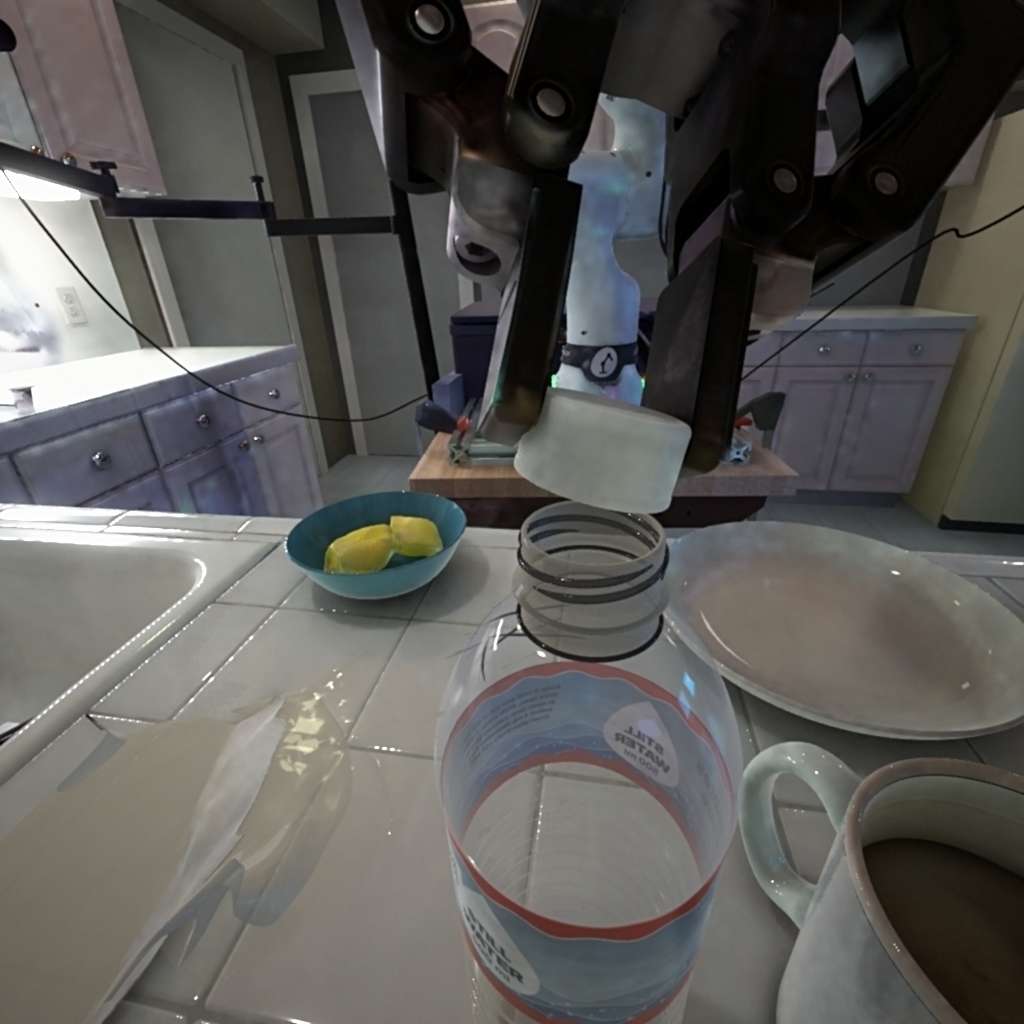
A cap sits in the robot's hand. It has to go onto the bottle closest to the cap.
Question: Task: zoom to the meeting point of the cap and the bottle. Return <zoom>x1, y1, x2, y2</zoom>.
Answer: <zoom>430, 350, 740, 660</zoom>
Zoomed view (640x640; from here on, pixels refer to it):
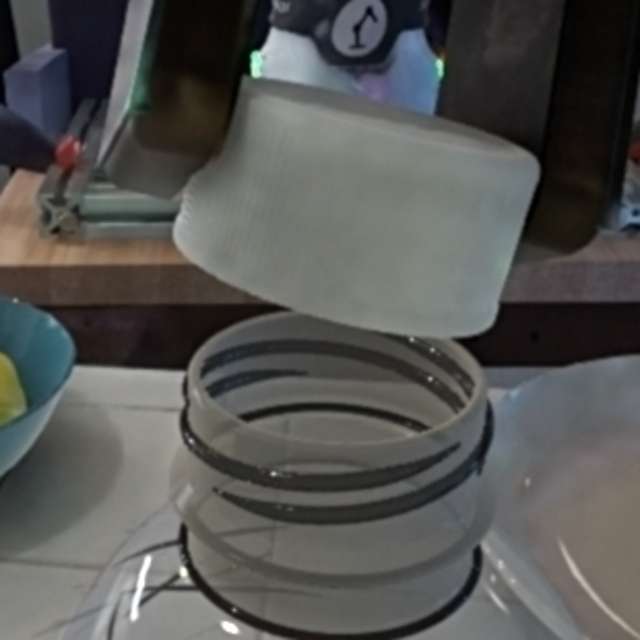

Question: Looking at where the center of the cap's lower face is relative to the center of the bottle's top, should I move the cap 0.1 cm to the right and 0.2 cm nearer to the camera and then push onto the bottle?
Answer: No. Swing the cap's top 13.4° to the left and 8.2° nearer to the camera, pivoting on its leading end. Then make that move, and guide it straight on.
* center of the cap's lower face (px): [330, 273]
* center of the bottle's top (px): [335, 368]
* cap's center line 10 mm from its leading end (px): [366, 150]
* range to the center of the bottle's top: 8.5 cm
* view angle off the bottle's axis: 62.0°

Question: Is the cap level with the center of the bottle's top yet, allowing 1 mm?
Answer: no
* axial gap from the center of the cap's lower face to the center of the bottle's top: 0.8 cm
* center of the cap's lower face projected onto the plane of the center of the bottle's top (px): [327, 358]
